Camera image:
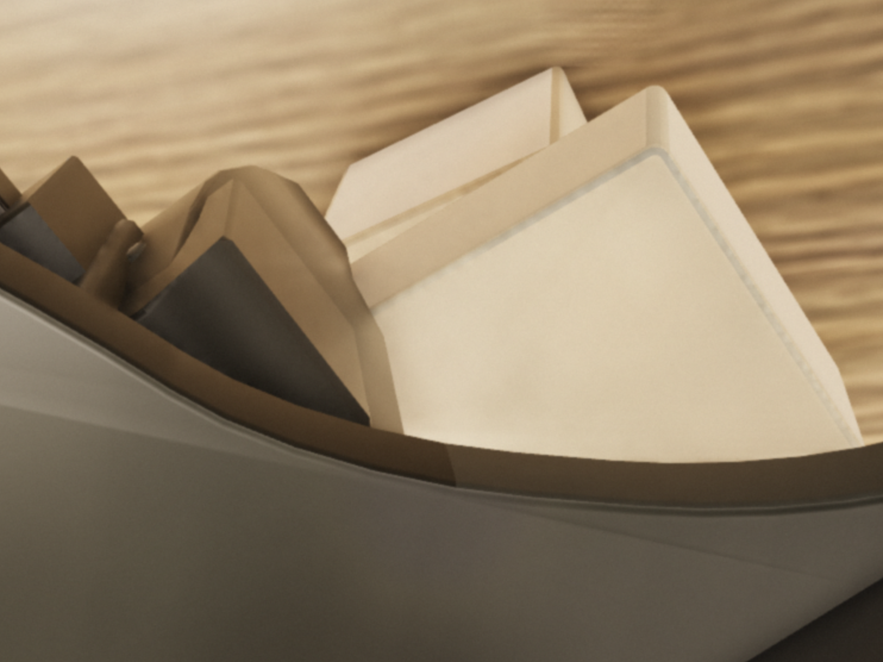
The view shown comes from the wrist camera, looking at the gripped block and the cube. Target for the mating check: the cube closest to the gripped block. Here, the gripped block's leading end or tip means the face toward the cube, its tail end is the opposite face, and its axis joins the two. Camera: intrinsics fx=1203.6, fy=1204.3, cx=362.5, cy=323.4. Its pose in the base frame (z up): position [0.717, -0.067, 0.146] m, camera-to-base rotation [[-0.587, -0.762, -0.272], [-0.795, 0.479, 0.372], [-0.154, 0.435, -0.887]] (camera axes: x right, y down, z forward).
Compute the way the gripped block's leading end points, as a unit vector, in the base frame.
[0.00, -0.05, -1.00]
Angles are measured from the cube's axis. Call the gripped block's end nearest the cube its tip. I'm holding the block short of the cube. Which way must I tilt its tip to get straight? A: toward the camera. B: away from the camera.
B
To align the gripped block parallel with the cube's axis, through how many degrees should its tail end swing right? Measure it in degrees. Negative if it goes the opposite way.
2
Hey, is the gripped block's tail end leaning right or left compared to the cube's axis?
left
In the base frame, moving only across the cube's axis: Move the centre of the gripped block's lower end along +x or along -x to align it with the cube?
-x
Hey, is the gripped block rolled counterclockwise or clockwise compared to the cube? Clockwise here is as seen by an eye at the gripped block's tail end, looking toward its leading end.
counterclockwise
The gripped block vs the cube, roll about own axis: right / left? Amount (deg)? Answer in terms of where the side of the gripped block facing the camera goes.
7° left
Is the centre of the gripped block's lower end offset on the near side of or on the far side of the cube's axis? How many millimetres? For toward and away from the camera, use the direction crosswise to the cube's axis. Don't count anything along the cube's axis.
4.2 mm to the near side
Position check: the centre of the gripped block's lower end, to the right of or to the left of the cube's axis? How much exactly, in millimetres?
3.9 mm left
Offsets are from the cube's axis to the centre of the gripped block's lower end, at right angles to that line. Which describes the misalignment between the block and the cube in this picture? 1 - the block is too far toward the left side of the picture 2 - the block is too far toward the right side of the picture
1
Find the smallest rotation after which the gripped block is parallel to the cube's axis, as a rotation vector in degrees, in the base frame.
[3, 0, 0]
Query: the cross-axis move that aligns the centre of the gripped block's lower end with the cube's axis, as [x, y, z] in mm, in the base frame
[-5.8, 0.1, 0.0]
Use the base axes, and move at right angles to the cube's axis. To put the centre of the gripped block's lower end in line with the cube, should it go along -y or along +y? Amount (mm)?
0.1 mm +y
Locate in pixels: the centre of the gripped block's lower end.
(429, 401)
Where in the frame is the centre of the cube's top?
(486, 320)
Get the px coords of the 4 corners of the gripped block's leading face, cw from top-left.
(79, 424), (658, 77), (843, 374), (264, 637)
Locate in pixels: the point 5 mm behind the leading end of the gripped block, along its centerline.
(421, 432)
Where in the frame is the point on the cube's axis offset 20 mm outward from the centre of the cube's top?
(472, 413)
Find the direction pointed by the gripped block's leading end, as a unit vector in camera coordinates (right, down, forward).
[0.19, -0.46, 0.87]
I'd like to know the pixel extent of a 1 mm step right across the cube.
9.4
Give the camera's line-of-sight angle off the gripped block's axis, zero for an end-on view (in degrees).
32
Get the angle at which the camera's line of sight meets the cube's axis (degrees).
26
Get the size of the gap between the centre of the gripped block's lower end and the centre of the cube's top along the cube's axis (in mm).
26.5
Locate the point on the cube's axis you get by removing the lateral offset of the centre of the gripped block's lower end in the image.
(467, 451)
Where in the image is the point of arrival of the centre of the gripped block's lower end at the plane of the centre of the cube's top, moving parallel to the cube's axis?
(455, 278)
